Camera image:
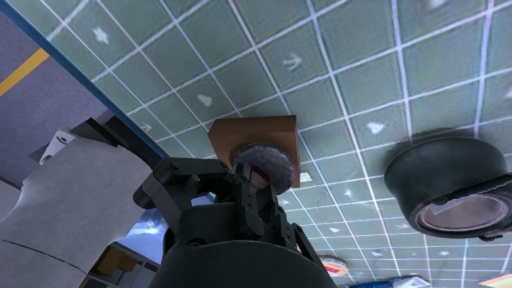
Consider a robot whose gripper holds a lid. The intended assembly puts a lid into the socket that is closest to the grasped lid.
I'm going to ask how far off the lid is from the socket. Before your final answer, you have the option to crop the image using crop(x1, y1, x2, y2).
crop(190, 70, 360, 240)
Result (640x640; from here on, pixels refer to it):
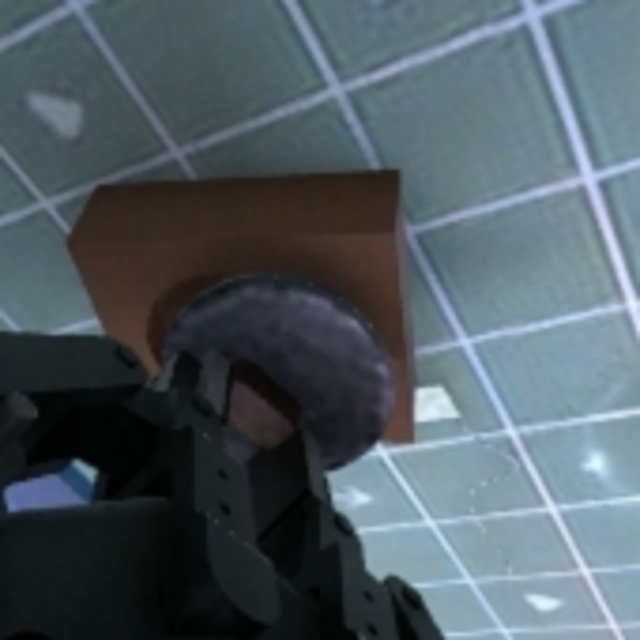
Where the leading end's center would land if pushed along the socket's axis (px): (293, 316)
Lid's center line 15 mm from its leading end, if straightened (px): (276, 400)
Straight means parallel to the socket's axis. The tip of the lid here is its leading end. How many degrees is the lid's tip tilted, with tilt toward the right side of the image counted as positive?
6°
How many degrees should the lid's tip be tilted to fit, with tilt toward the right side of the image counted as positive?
-6°
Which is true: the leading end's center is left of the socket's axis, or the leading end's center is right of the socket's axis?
Right
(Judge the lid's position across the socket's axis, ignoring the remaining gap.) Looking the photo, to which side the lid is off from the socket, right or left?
Right
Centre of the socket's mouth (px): (244, 349)
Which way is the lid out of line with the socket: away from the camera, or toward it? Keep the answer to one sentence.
It is out of line toward the camera.
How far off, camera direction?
19 mm too close to the camera.
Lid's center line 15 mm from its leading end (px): (272, 390)
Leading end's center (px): (285, 356)
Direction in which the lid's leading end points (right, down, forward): [0.25, -0.48, 0.84]
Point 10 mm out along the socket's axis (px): (238, 375)
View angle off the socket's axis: 49 degrees
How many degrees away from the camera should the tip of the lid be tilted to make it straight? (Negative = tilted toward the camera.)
-12°
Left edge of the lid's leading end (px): (193, 329)
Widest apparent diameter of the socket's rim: 205 px
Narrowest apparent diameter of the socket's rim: 135 px
